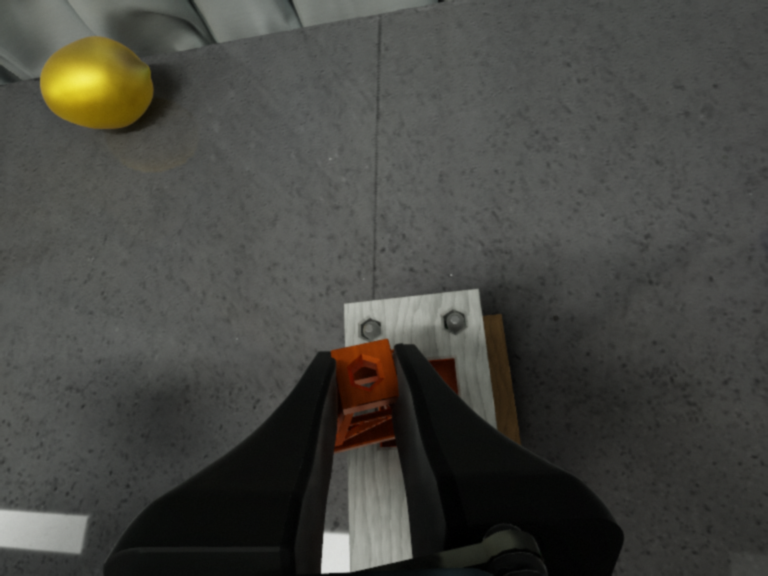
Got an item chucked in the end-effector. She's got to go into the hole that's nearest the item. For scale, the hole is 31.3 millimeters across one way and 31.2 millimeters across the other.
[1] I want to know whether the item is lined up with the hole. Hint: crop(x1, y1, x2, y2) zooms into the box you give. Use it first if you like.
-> crop(190, 236, 530, 576)
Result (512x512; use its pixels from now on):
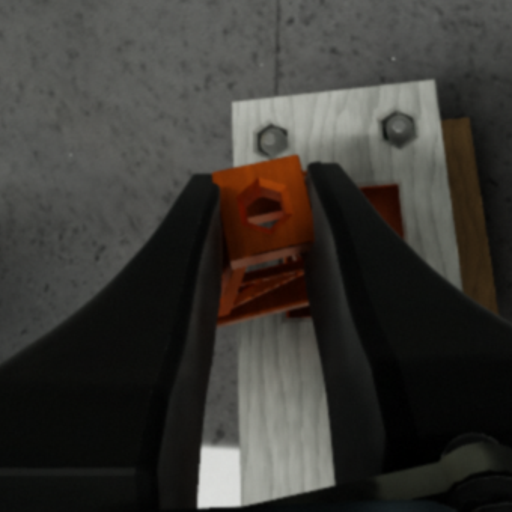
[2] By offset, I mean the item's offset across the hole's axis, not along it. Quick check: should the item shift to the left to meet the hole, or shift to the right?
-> It should shift to the right.
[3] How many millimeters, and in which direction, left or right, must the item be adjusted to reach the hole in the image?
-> 18.3 mm, right
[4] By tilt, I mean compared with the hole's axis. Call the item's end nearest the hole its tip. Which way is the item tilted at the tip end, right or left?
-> Left
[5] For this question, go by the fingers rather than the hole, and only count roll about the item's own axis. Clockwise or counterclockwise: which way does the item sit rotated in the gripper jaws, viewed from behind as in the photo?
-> Counterclockwise
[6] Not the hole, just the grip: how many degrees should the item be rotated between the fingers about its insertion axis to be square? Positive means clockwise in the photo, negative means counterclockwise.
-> 11°
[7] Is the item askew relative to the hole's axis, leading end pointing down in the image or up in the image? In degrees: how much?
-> Down, 9 degrees
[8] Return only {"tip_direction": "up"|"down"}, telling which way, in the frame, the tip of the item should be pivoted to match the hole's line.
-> {"tip_direction": "up"}
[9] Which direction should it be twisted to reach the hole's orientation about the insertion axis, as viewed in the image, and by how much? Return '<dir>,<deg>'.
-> clockwise,11
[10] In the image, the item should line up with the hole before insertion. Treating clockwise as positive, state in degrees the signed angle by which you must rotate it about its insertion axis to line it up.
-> +11°
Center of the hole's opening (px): (342, 249)
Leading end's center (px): (263, 249)
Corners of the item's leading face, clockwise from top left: (192, 204), (308, 179), (338, 298), (213, 329)
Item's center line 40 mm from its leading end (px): (264, 206)
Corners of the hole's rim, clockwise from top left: (277, 191), (399, 180), (414, 314), (283, 320)
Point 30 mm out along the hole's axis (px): (323, 243)
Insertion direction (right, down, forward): [0.20, 0.30, 0.93]
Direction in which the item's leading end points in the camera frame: [-0.05, 0.45, 0.89]
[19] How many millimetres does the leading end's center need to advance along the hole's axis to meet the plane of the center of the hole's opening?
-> Unclear when looking along the axis: probably 5 to 22 mm. A side view would help.
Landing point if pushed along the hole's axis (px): (271, 251)
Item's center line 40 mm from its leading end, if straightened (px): (209, 239)
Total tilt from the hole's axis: 17 degrees
